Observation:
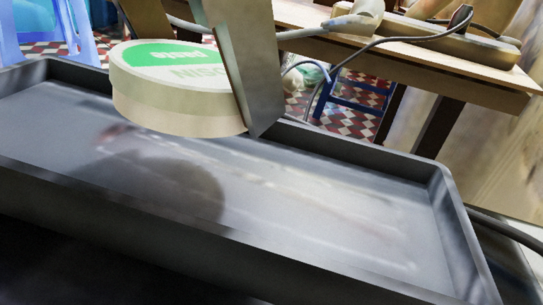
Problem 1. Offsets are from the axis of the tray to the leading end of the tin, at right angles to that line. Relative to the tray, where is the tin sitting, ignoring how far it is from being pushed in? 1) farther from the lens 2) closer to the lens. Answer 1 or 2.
2

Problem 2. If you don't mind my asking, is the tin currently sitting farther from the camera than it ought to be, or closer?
closer

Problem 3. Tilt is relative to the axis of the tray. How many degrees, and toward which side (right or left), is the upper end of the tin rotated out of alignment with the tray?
3° to the right

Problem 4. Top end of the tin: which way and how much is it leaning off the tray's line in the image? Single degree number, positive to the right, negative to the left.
3°

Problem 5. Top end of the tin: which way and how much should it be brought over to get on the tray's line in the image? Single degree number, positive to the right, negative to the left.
-3°

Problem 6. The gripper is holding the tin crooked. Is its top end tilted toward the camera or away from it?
away

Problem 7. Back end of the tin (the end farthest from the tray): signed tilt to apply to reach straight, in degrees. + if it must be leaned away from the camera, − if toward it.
-4°

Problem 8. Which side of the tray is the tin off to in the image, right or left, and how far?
Left, 5.8 mm

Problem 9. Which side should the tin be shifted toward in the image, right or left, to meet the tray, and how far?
Right, 5.8 mm
